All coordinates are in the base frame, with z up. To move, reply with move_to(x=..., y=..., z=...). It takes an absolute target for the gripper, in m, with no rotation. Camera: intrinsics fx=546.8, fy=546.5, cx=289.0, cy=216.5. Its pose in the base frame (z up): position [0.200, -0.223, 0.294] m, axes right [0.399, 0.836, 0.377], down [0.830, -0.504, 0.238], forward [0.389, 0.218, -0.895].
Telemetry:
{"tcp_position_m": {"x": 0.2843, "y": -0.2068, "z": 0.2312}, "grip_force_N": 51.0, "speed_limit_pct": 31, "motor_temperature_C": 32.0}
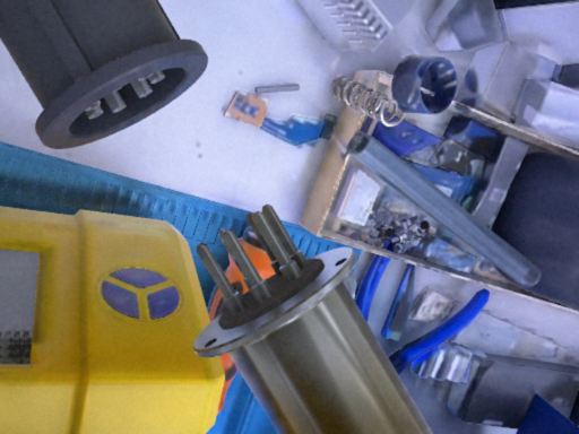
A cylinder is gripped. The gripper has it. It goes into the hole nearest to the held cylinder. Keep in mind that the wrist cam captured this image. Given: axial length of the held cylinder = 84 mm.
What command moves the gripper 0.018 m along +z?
move_to(x=0.2843, y=-0.2068, z=0.2492)
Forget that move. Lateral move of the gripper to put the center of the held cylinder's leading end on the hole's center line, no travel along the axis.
move_to(x=0.2873, y=-0.2098, z=0.2226)
